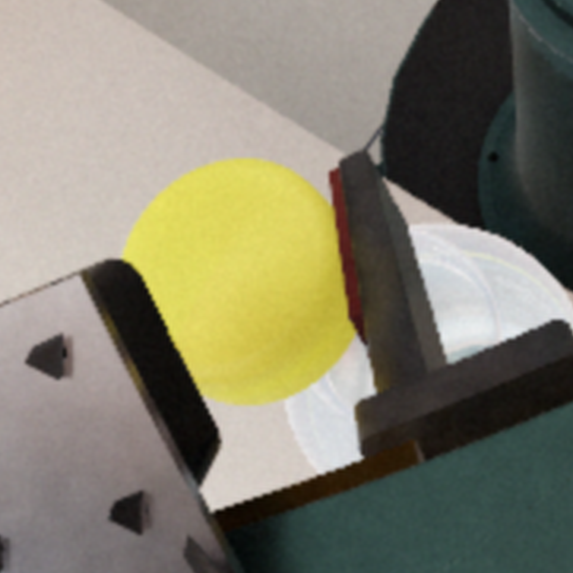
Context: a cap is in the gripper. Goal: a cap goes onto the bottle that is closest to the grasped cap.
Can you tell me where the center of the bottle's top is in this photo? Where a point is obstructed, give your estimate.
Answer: [394, 326]

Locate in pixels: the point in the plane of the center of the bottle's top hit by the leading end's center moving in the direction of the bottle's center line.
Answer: [275, 308]

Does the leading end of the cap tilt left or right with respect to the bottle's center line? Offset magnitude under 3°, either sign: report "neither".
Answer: right

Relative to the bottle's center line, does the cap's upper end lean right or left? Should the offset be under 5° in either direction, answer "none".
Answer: left

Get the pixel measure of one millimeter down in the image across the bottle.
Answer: 5.4

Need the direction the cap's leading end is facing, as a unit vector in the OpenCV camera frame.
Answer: [0.36, 0.53, 0.77]

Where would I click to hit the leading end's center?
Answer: [258, 295]

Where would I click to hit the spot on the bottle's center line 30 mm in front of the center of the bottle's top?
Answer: [363, 290]

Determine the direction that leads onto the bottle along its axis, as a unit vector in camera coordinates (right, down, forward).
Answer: [0.25, 0.45, 0.86]

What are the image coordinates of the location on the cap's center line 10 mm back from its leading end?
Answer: [235, 276]

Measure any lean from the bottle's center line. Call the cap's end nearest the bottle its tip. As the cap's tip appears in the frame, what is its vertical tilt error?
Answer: Tip tilted down

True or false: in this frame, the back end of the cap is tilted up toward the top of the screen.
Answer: True

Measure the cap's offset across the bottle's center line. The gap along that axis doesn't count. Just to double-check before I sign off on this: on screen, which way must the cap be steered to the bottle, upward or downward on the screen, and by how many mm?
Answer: Downward, 5 mm
